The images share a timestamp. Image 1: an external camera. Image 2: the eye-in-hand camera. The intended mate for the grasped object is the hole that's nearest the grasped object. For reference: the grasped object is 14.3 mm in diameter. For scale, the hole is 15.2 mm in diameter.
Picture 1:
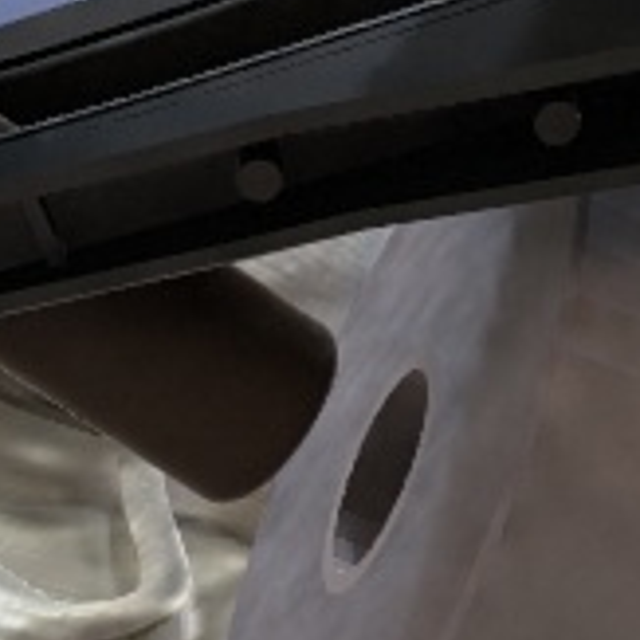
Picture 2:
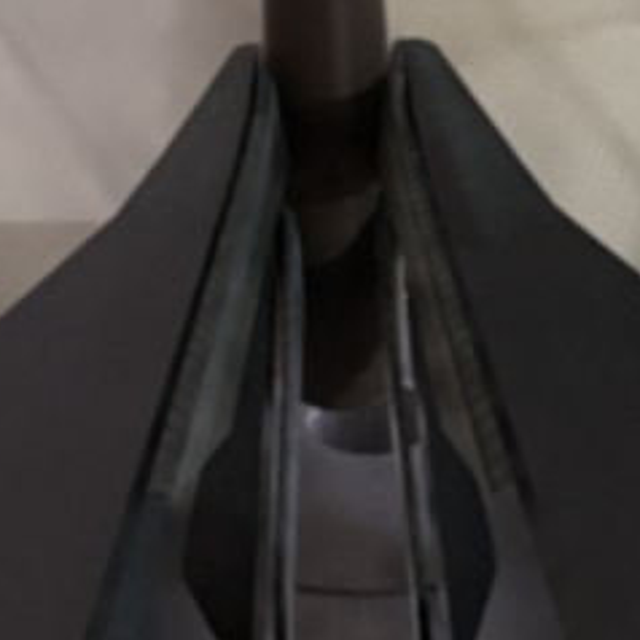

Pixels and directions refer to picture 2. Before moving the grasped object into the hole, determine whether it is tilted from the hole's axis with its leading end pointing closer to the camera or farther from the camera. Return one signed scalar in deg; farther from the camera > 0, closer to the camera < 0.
12
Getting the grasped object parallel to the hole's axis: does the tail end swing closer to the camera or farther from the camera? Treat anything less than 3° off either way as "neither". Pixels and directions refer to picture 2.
Farther
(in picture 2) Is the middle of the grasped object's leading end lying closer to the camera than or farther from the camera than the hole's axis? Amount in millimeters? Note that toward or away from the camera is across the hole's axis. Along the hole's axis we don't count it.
Closer, 2.3 mm
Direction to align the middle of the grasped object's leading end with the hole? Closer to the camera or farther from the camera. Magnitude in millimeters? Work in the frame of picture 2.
Farther, 2.3 mm
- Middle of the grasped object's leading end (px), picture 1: [284, 424]
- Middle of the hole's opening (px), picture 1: [379, 470]
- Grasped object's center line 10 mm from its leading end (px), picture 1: [160, 344]
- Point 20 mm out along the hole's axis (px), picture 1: [107, 363]
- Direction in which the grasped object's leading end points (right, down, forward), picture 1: [0.72, 0.51, 0.48]
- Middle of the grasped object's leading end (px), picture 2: [341, 373]
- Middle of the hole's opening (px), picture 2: [372, 416]
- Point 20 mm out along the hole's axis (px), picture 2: [367, 276]
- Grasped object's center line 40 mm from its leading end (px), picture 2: [326, 78]
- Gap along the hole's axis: 8.3 mm
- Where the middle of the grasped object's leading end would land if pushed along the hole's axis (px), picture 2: [343, 429]
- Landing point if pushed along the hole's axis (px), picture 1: [396, 468]
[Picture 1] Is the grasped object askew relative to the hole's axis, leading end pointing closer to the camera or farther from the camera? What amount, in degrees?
Farther, 6°
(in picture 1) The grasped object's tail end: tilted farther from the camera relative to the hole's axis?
No
